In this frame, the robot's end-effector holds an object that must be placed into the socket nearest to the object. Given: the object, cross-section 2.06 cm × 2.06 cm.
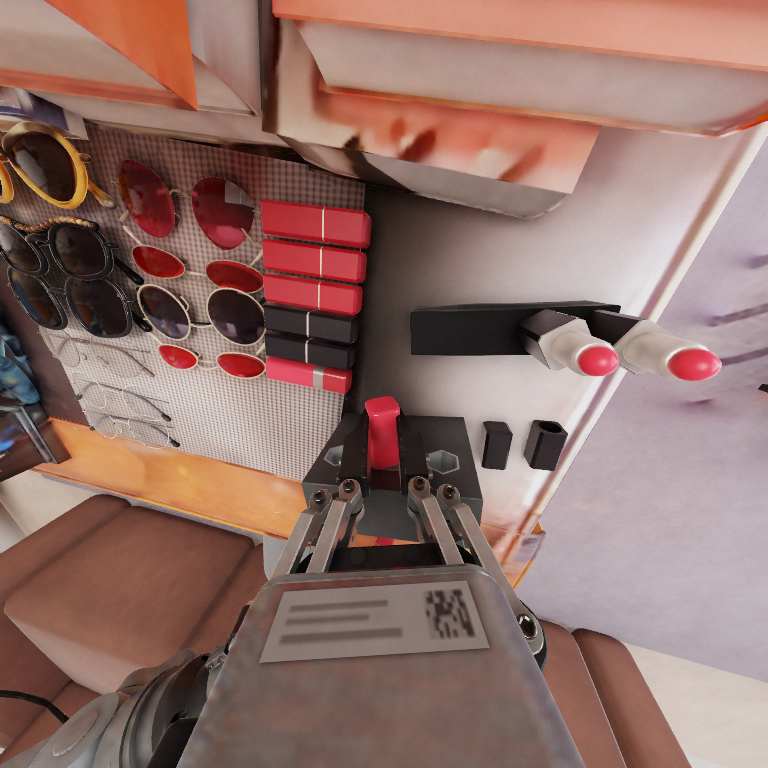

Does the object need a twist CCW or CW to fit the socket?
It needs a 25° twist CW.
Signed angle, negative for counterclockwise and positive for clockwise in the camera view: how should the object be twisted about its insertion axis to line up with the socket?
25°
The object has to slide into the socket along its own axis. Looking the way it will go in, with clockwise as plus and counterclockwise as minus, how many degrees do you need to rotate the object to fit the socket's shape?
+25°
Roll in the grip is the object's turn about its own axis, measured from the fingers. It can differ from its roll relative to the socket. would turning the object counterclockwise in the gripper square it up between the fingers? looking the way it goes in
no
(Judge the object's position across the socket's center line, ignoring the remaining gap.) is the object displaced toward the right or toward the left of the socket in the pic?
toward the left
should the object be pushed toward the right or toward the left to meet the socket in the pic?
toward the right
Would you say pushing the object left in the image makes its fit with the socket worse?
Yes
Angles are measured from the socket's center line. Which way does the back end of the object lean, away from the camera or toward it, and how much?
Toward the camera, 4 degrees.
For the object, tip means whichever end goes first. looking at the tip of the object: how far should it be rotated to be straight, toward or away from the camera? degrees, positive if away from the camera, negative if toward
-4°
